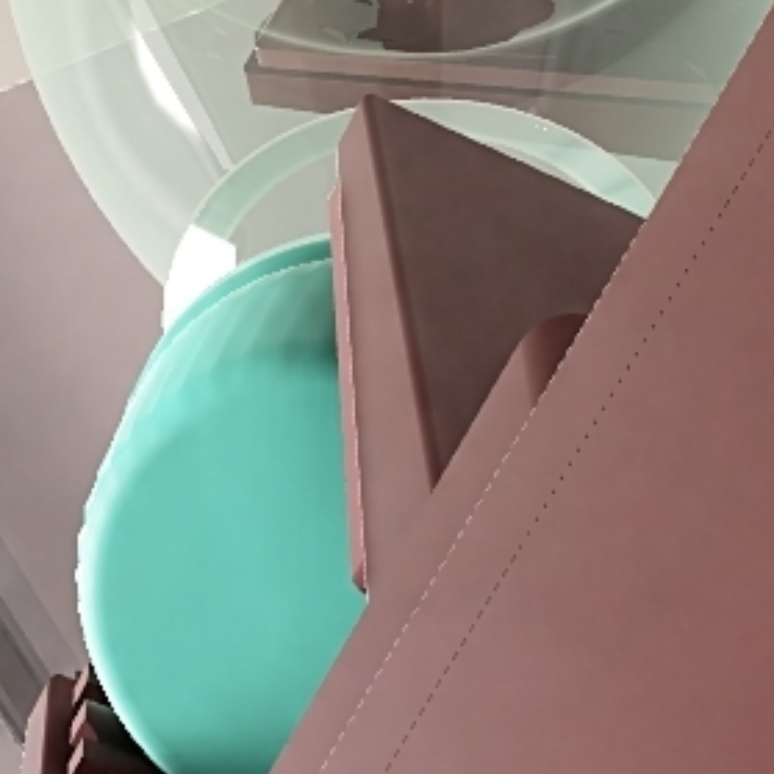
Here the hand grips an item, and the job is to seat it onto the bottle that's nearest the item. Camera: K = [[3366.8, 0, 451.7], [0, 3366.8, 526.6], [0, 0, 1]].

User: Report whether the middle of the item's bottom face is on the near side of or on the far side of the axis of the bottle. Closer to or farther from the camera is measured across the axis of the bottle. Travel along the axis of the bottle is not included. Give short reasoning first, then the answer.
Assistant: Leading end at (396, 487), bottle at (427, 331)
Gap along the axis ≈ 16.0 mm
Pushed straight on, it lands at (392, 321)
Its miss has a component of 11.1 px to the near side
Scale that way ≈ 12.32 px/mm
Offset = 11.1 / 12.32 = 0.9 mm
Answer: near side

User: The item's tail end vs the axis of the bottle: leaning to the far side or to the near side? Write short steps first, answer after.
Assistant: Leading end at (396, 487)
10 mm back along its center line: (372, 561)
If it were straight, that would be at (398, 602)
The difference has a component of 36.1 px to the near side
At about 12.73 px/mm, that's 36.1 / 12.73 = 2.8 mm
Its tail end leans asin(2.8 / 10) = 16° that way, so its leading end points to the far side
Answer: near side

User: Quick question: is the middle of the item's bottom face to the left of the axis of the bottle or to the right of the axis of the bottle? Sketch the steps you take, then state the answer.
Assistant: Leading end at (396, 487), bottle at (427, 331)
Gap along the axis ≈ 16.0 mm
Pushed straight on, it lands at (392, 321)
Its miss has a component of 34.9 px left
Scale that way ≈ 15.75 px/mm
Offset = 34.9 / 15.75 = 2.2 mm
Answer: left

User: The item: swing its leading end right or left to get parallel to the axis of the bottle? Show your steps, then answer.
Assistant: Leading end at (396, 487)
10 mm back along its center line: (372, 561)
If it were straight, that would be at (398, 602)
The difference has a component of 24.7 px left
At about 17.4 px/mm, that's 24.7 / 17.4 = 1.4 mm
Its tail end leans asin(1.4 / 10) = 8° that way, so its leading end points right
Answer: left

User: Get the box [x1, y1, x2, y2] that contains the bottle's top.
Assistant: [162, 114, 689, 527]

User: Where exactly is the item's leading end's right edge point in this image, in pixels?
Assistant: (673, 496)

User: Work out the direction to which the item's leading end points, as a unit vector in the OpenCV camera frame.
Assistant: [0.12, -0.43, 0.90]
